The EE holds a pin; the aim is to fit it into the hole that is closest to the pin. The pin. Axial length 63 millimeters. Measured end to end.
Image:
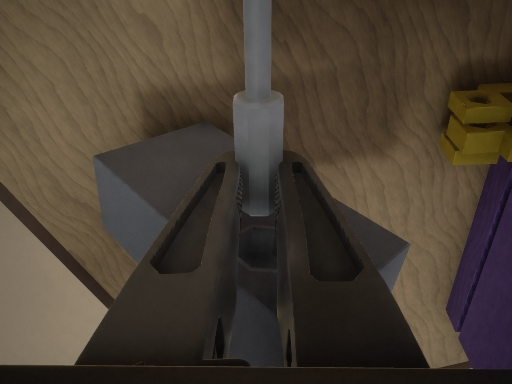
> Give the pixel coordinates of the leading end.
[259, 205]
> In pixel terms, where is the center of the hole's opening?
[264, 247]
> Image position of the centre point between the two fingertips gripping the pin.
[259, 169]
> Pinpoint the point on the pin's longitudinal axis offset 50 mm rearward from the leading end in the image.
[257, 13]
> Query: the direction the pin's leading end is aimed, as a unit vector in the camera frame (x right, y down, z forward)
[0.01, 0.84, 0.54]
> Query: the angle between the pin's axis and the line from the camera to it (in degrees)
55°
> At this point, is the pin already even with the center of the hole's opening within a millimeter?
no
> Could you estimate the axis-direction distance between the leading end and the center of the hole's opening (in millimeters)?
10.6 mm
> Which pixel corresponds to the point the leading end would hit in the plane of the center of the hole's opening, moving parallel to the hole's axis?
[256, 234]
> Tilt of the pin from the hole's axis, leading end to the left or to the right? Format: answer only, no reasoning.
right
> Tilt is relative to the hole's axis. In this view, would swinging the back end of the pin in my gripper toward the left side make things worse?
Yes
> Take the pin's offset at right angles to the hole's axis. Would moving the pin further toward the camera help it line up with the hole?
Yes
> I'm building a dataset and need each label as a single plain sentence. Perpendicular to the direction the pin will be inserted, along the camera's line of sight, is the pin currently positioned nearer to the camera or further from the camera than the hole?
It is positioned further from the camera.
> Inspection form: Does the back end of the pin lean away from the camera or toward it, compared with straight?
The back end leans 2° away from the camera.
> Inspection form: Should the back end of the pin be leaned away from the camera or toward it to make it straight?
The back end should be leaned 2° toward the camera.
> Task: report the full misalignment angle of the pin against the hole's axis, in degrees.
7°
